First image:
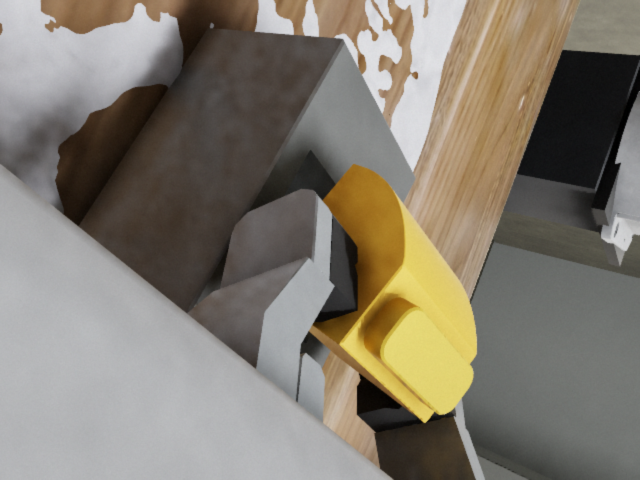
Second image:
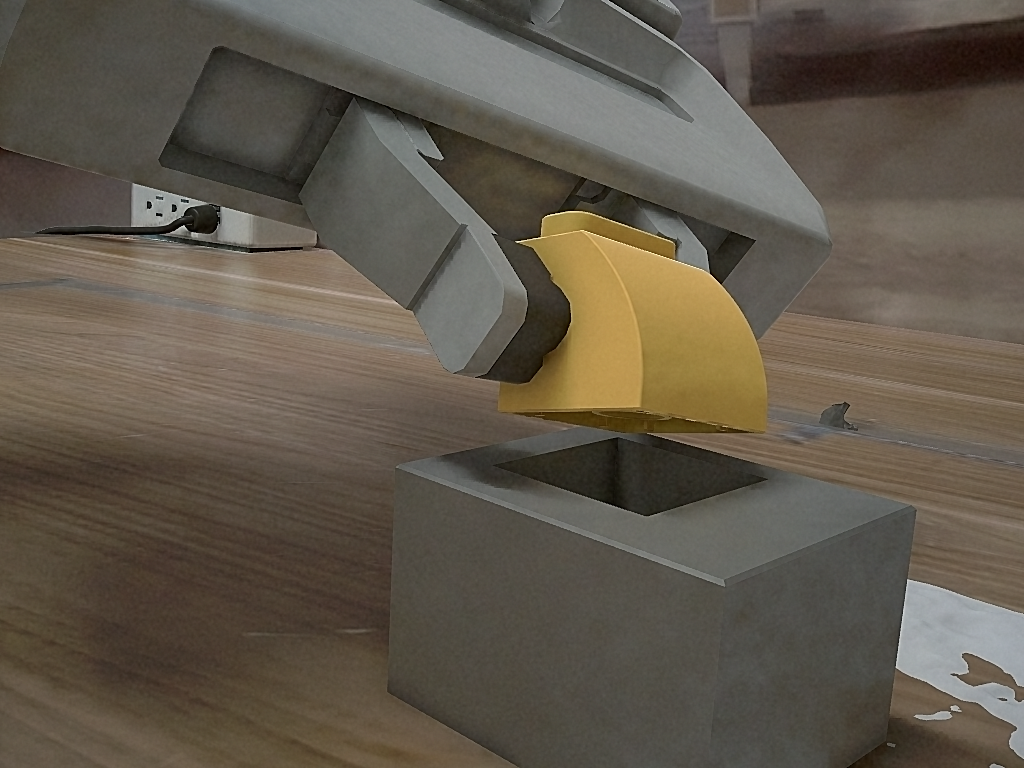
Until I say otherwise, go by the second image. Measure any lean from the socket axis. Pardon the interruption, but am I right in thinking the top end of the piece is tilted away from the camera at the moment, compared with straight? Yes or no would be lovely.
Yes
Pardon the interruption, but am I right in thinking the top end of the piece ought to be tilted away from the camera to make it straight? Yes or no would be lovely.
No
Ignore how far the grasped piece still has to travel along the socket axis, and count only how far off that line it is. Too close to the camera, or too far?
Too close.
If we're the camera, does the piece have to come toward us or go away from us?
away from us
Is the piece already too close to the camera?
Yes
